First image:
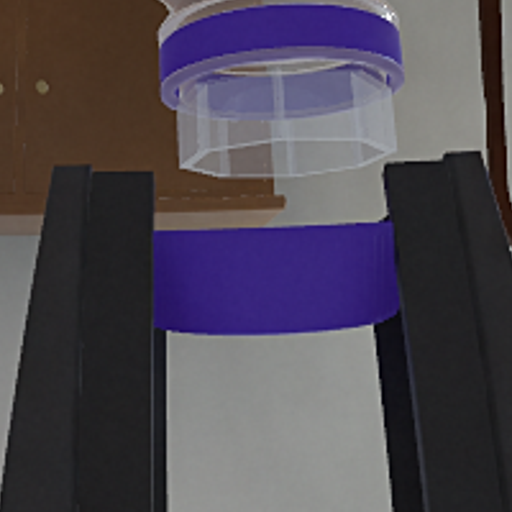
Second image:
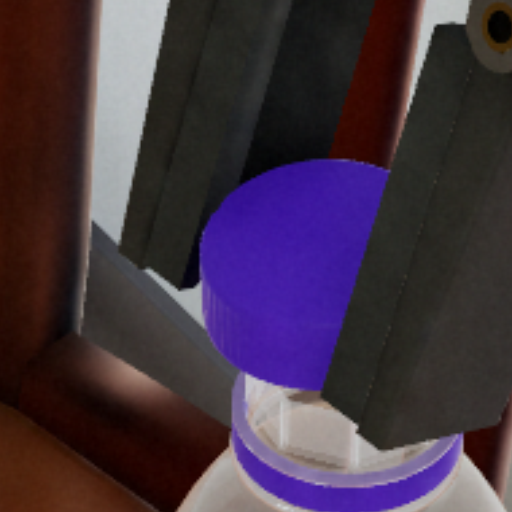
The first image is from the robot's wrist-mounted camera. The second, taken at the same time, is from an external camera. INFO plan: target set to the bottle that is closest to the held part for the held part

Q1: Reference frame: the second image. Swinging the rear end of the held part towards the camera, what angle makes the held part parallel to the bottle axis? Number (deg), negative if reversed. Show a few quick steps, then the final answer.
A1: If it were straight, the held part would be seen about 49° from end-on
It's seen about 46° from end-on
Its rear end leans 49 - 46 = 3° closer to the camera, so its leading end points farther from the camera
Final answer: -3
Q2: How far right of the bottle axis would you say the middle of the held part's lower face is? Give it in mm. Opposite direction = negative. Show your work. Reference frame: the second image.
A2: Leading end at [326, 303], bottle at [349, 353]
Gap along the axis ≈ 8.2 mm
Pushed straight on, it lands at [325, 349]
Its miss has a component of 23.9 px left
Scale that way ≈ 7.55 px/mm
Offset = 23.9 / 7.55 = 3.2 mm
Final answer: -3.2
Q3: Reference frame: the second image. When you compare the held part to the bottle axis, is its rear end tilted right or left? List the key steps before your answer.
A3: Leading end at [326, 303]
10 mm back along its center line: [321, 248]
If it were straight, that would be at [328, 245]
The difference has a component of 6.7 px left
At about 7.71 px/mm, that's 6.7 / 7.71 = 0.9 mm
Its rear end leans asin(0.9 / 10) = 5° that way, so its leading end points right
Final answer: Left
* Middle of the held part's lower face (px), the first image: [269, 227]
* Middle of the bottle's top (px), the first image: [287, 159]
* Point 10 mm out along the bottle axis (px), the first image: [292, 239]
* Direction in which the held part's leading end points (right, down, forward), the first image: [-0.03, -0.98, 0.20]
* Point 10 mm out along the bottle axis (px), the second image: [351, 296]
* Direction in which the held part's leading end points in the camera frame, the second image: [0.13, 0.68, 0.72]
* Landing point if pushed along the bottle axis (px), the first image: [265, 163]
